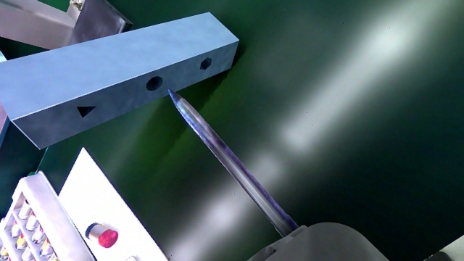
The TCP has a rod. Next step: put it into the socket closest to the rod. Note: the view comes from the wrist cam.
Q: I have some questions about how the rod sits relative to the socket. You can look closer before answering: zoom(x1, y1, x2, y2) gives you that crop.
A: zoom(110, 40, 210, 140)
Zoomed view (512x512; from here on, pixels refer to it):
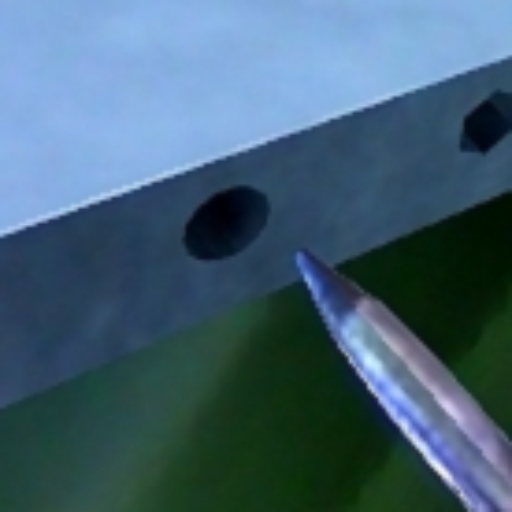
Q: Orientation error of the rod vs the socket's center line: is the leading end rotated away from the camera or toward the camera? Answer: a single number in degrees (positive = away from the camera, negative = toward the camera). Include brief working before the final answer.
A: If it were straight, the rod would be seen about 56° from end-on
It's seen about 55° from end-on
Its rear end leans 56 - 55 = 1° toward the camera, so its leading end points away from the camera
=> +1
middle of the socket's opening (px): (227, 224)
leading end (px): (301, 255)
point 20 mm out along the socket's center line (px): (315, 331)
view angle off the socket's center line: 53 degrees
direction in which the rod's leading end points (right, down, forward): [-0.64, -0.71, 0.29]
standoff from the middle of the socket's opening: 11.4 mm
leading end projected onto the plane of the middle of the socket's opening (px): (251, 195)
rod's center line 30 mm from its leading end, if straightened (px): (444, 425)
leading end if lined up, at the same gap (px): (276, 284)
